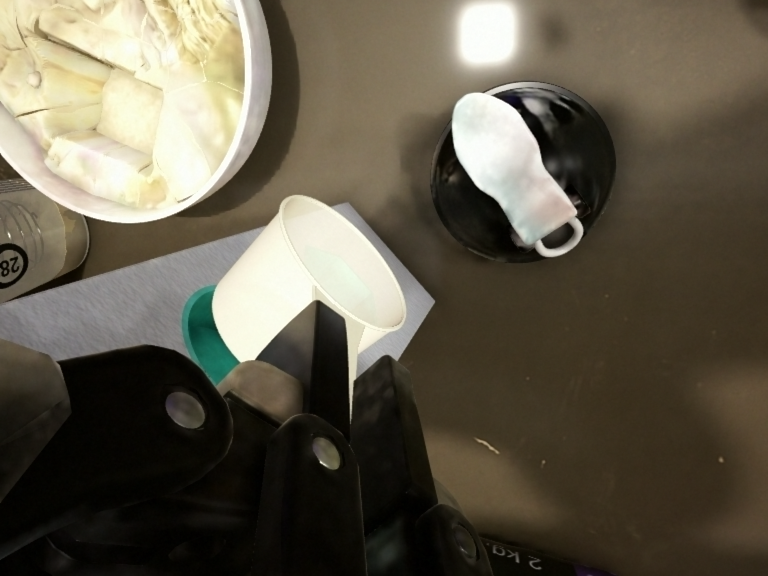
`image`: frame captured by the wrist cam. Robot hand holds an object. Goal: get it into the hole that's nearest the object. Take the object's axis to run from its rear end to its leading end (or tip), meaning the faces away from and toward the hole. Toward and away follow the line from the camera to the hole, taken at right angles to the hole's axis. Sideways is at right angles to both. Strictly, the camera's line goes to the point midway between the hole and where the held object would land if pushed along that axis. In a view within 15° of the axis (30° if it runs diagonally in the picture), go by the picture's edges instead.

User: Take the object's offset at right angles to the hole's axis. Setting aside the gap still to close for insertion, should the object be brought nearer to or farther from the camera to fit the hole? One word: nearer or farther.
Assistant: nearer
